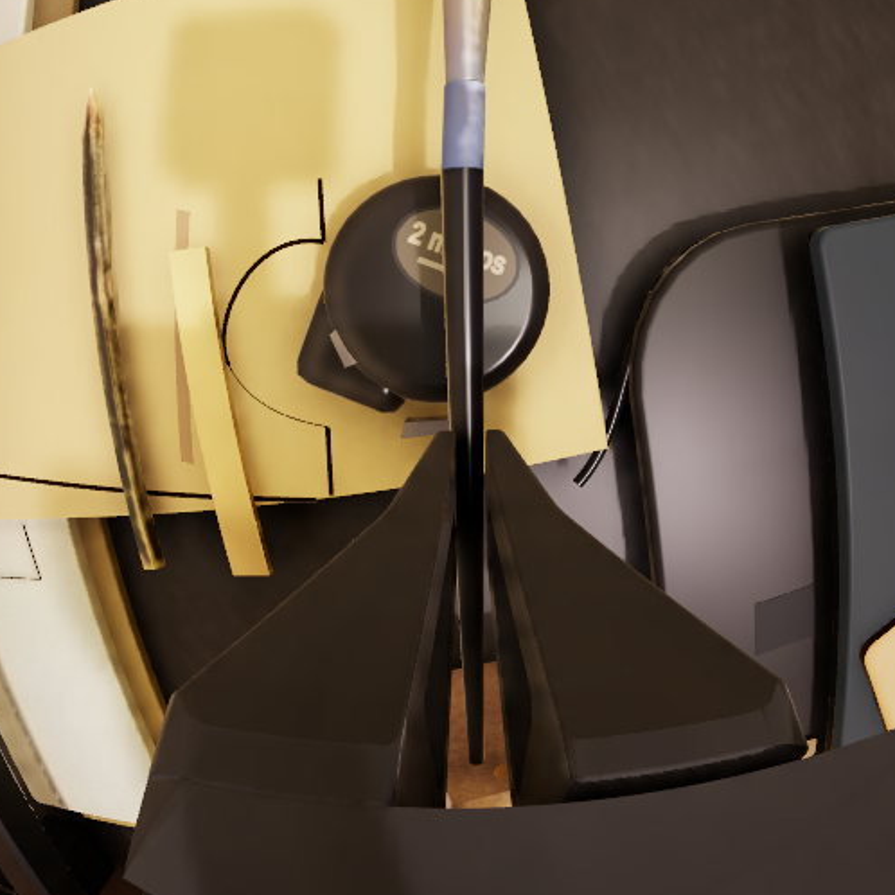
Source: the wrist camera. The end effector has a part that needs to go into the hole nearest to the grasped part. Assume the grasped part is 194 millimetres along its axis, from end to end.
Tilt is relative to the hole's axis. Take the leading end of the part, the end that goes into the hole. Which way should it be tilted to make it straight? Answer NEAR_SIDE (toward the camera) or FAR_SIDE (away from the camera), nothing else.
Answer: NEAR_SIDE
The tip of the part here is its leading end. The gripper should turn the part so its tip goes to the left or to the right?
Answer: So the tip goes to the right.
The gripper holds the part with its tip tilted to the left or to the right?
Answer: The tip is tilted to the left.
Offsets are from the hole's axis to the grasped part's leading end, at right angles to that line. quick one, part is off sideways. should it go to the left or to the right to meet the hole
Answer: to the right
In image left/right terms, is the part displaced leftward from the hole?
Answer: Yes
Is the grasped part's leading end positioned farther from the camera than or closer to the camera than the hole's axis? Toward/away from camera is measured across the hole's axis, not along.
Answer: farther
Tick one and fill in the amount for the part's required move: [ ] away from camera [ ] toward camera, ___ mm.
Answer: Toward camera, 3 mm
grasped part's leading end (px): [476, 760]
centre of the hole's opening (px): [508, 771]
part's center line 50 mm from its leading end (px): [472, 576]
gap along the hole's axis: 2 mm
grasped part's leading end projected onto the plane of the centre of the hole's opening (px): [477, 766]
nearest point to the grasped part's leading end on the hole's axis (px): [507, 765]
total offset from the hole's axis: 7 mm
